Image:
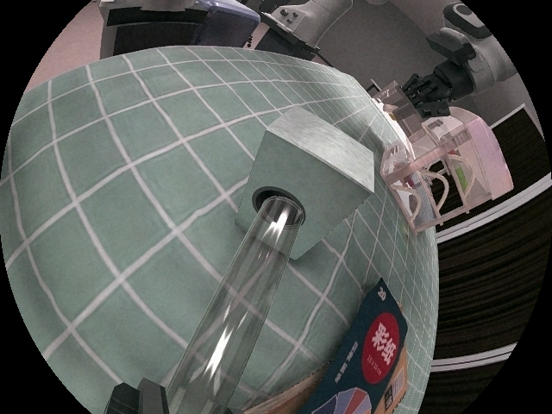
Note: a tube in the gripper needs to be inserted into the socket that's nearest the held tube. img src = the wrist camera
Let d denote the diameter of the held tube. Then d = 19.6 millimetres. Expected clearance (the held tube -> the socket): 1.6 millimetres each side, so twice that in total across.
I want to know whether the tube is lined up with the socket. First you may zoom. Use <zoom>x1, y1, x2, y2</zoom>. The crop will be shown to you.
<zoom>150, 120, 420, 390</zoom>
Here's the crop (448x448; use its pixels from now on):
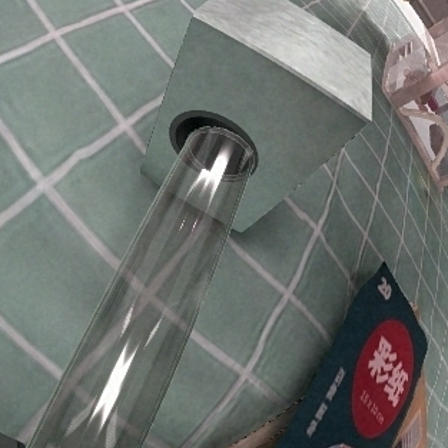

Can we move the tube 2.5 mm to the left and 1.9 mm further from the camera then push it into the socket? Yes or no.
No. Tilt the tube's rear end 3.6° to the left, pivoting on its leading end. Then make that move, and slide it straight in.
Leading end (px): [220, 153]
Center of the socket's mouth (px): [211, 149]
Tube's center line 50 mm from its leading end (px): [138, 333]
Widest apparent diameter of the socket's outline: 82 px
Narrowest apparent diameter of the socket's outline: 52 px
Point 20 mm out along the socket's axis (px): [179, 205]
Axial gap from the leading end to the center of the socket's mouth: 1.4 mm
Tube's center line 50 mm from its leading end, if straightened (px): [123, 326]
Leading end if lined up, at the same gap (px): [209, 152]
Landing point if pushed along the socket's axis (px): [221, 149]
